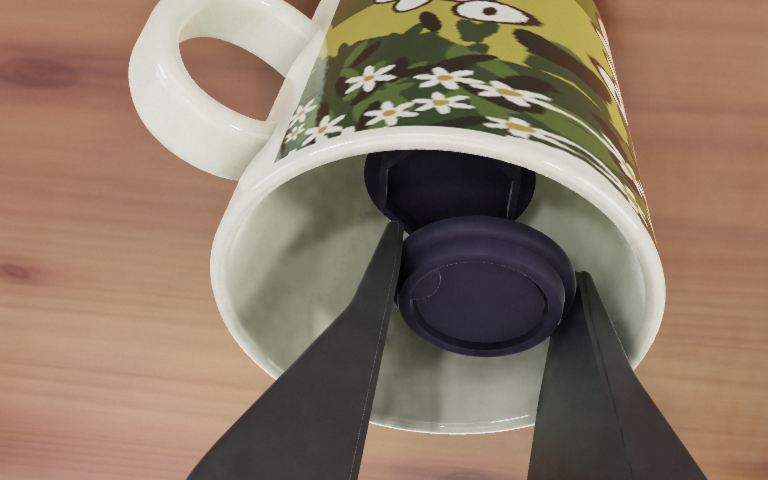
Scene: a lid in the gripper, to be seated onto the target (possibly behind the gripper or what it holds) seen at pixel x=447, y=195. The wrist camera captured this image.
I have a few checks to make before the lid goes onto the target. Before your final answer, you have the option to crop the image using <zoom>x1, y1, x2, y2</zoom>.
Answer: <zoom>310, 110, 640, 440</zoom>
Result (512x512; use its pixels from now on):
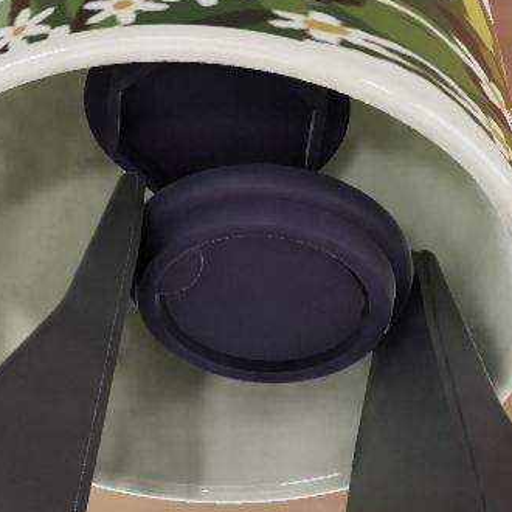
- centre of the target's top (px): (213, 133)
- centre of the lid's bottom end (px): (265, 264)
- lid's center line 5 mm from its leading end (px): (262, 295)
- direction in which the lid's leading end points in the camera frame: [0.13, -0.73, 0.67]
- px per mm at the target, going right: 7.6
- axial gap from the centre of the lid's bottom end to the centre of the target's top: 18.2 mm
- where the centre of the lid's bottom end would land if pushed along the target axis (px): (270, 163)

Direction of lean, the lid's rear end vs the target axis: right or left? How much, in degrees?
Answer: left, 1 degree

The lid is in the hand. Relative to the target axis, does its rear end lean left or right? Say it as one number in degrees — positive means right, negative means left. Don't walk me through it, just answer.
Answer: -1

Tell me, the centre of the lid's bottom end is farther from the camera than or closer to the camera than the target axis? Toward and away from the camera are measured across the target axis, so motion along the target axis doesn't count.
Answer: farther

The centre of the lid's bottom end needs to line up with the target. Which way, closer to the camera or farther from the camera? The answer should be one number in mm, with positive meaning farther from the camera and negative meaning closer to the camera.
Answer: -4.8
